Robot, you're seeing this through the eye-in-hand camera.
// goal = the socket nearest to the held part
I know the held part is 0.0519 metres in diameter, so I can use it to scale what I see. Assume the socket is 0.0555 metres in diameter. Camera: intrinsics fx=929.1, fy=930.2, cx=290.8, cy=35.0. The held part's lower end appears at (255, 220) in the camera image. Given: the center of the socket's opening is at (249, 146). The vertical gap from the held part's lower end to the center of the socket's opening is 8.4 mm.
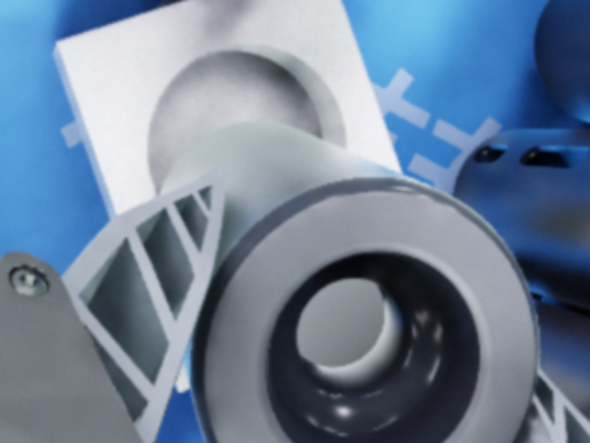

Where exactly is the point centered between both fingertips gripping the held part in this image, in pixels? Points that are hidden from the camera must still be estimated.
(331, 261)
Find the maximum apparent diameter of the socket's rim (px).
207 px
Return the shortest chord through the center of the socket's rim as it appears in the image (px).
199 px
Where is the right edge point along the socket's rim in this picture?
(346, 145)
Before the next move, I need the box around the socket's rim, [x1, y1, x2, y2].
[147, 44, 346, 250]
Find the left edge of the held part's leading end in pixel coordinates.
(154, 221)
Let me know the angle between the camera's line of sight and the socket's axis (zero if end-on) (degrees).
13 deg
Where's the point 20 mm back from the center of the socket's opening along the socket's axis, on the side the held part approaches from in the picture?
(268, 147)
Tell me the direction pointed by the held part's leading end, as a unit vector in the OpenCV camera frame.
[-0.19, 0.01, 0.98]
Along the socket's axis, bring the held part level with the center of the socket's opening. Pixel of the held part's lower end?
(248, 217)
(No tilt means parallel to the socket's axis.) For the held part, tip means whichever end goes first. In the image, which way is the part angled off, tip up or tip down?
Tip up
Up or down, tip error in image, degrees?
Up 5°
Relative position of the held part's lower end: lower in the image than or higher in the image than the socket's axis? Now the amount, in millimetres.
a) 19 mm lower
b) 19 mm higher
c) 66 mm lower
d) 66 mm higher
a
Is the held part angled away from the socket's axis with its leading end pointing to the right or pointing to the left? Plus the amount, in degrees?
right, 5 deg
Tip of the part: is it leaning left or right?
Right.
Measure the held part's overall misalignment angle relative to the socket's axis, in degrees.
7 deg
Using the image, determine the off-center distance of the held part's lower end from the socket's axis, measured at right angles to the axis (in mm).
19 mm
